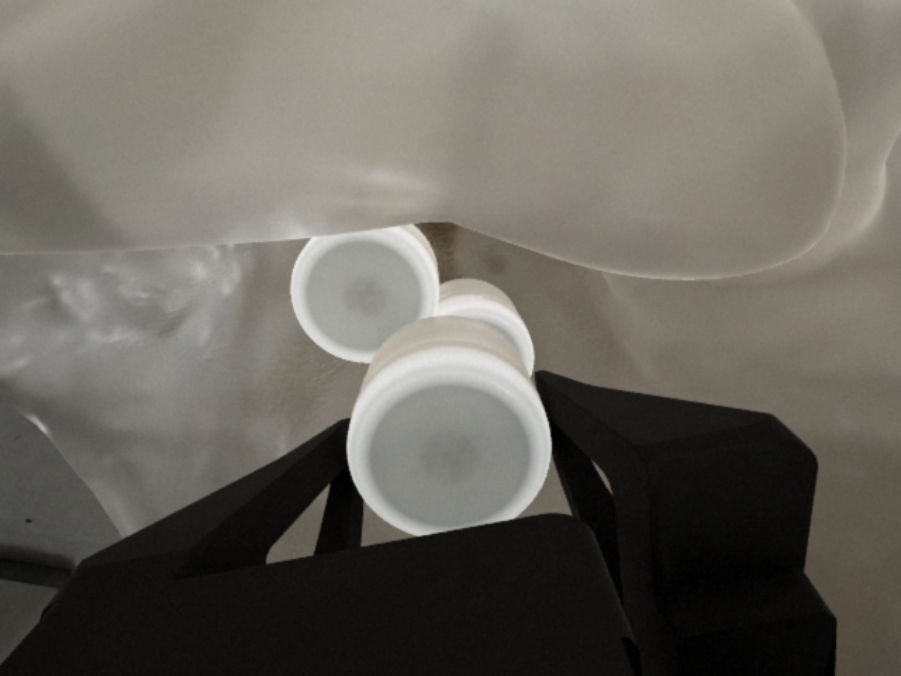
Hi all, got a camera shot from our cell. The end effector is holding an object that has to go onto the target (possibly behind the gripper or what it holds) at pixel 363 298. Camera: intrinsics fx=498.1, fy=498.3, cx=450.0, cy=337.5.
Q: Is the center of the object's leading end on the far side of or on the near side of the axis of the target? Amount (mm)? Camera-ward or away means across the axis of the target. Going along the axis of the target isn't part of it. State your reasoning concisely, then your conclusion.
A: Leading end at (447, 395), target at (363, 298)
Gap along the axis ≈ 24.5 mm
Pushed straight on, it lands at (444, 364)
Its miss has a component of 55.7 px to the far side
Scale that way ≈ 2.6 px/mm
Offset = 55.7 / 2.6 = 21.4 mm
Final answer: 21.4 mm to the far side
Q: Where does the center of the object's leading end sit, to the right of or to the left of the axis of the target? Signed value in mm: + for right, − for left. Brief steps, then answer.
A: Leading end at (447, 395), target at (363, 298)
Gap along the axis ≈ 24.5 mm
Pushed straight on, it lands at (444, 364)
Its miss has a component of 88.7 px right
Scale that way ≈ 2.79 px/mm
Offset = 88.7 / 2.79 = 31.8 mm
Final answer: 31.8
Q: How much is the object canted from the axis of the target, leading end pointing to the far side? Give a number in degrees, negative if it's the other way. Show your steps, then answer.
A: If it were straight, the object would be seen about 28° from end-on
It's seen about 24° from end-on
Its back end leans 28 - 24 = 4° to the near side, so its leading end points to the far side
Final answer: 4
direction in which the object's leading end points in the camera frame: [-0.03, -0.29, 0.96]
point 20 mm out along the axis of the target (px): (355, 316)
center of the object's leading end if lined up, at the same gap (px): (353, 321)
